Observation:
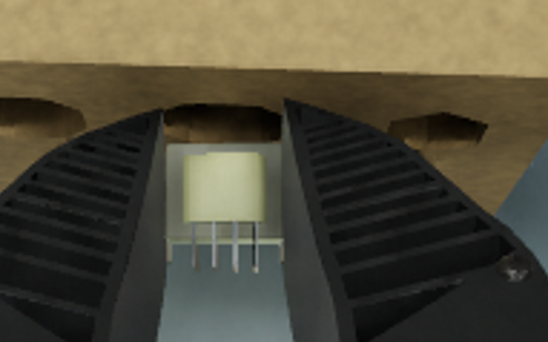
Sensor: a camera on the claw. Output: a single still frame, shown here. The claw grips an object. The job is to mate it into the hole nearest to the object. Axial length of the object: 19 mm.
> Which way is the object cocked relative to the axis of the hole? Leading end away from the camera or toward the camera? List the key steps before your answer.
If it were straight, the object would be seen about 69° from end-on
It's seen about 78° from end-on
Its back end leans 78 - 69 = 9° away from the camera, so its leading end points toward the camera
=> Toward
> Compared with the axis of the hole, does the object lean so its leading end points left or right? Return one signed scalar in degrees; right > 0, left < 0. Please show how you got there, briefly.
Leading end at (224, 147)
10 mm back along its center line: (225, 211)
If it were straight, that would be at (221, 209)
The difference has a component of 4.0 px right
At about 6.66 px/mm, that's 4.0 / 6.66 = 0.6 mm
Its back end leans asin(0.6 / 10) = 3° that way, so its leading end points left
=> -3
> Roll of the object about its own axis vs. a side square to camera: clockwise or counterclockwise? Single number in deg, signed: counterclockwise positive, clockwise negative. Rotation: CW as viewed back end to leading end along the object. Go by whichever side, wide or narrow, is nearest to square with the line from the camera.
1
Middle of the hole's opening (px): (223, 125)
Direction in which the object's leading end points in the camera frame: [0.01, -0.98, 0.21]
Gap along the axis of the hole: 3.5 mm
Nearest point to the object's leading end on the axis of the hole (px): (222, 146)
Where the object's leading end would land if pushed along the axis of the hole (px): (226, 125)
